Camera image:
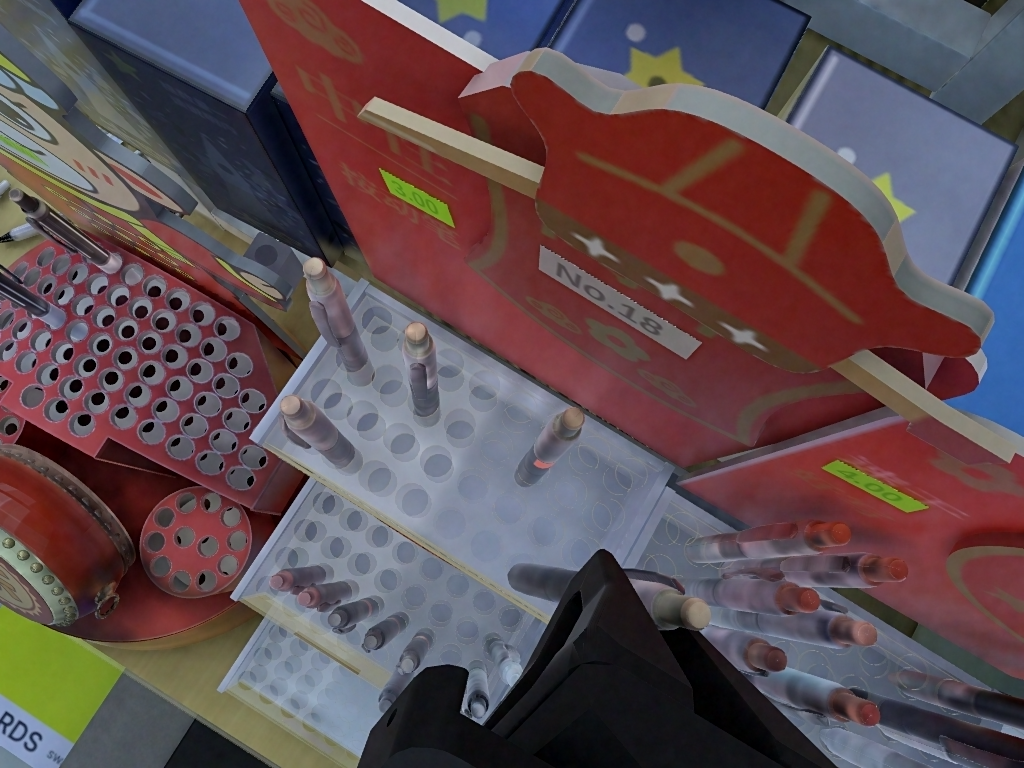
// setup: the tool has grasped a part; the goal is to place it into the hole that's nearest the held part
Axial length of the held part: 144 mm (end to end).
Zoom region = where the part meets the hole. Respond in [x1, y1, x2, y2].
[460, 530, 560, 630]
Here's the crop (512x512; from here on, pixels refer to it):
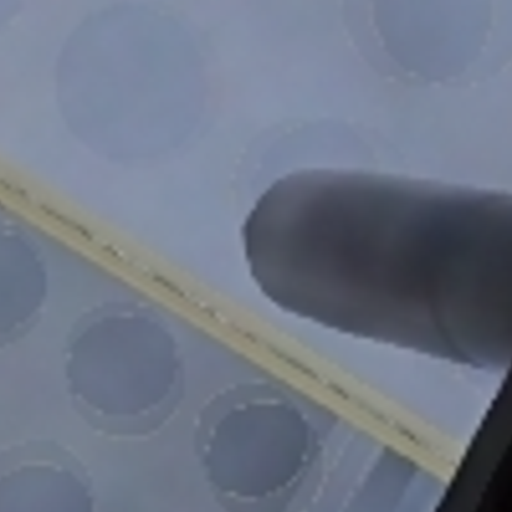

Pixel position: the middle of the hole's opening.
[335, 204]

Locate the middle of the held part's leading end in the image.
[265, 231]

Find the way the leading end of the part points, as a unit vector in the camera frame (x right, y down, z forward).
[-0.26, 0.19, 0.95]

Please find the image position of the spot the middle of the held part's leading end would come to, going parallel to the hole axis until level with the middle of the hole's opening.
[263, 230]

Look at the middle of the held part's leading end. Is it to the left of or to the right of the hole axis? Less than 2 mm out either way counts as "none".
left

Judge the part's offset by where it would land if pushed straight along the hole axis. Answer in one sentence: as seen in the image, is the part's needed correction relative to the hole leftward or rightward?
Its needed correction is rightward.

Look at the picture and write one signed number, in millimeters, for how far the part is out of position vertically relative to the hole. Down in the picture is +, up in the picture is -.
+1.9 mm

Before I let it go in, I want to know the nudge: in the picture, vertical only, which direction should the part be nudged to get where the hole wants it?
Up

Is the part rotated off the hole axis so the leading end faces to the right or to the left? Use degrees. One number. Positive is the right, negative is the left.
-12

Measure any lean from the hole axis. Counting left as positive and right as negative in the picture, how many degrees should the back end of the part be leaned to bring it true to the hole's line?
12°
